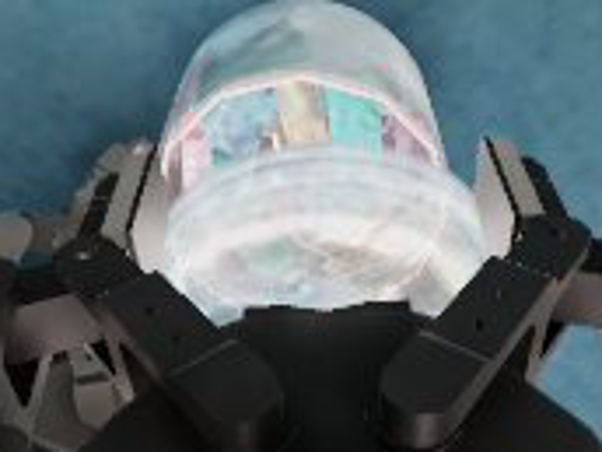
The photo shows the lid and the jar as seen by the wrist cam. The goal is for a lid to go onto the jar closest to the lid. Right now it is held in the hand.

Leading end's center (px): (324, 273)
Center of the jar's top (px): (301, 215)
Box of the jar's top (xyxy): [156, 76, 446, 322]
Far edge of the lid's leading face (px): (322, 364)
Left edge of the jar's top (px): (155, 215)
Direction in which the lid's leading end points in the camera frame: [-0.05, -0.77, 0.63]
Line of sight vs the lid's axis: 50.2 degrees
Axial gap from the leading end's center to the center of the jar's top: 23.9 mm
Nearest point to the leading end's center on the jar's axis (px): (300, 260)
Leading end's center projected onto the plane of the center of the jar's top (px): (323, 227)
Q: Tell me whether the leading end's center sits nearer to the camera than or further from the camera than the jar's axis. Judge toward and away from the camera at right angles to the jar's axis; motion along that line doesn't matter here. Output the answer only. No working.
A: Further
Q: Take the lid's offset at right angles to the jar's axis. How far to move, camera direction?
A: 4.7 mm toward the camera.
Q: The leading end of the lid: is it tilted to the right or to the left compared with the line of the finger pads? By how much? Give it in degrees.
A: 0.4 degrees left
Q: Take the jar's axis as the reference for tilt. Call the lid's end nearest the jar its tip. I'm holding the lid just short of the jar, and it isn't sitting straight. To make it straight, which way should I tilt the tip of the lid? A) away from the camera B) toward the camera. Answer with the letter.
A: A
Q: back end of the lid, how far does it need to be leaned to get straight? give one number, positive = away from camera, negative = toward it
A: -11.7°
